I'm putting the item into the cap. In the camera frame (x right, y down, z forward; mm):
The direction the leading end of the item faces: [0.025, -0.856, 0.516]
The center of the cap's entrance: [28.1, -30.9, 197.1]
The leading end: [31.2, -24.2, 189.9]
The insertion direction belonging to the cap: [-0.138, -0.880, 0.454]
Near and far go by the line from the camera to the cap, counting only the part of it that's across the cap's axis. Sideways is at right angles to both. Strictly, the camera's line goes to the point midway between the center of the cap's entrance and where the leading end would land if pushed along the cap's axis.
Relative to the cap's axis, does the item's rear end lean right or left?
Left
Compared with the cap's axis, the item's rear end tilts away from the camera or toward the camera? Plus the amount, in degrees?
Toward, 6°
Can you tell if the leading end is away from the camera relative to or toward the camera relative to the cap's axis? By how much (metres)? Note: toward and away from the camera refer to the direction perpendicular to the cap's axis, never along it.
Toward, 0.0027 m
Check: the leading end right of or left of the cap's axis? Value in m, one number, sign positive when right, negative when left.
0.0026
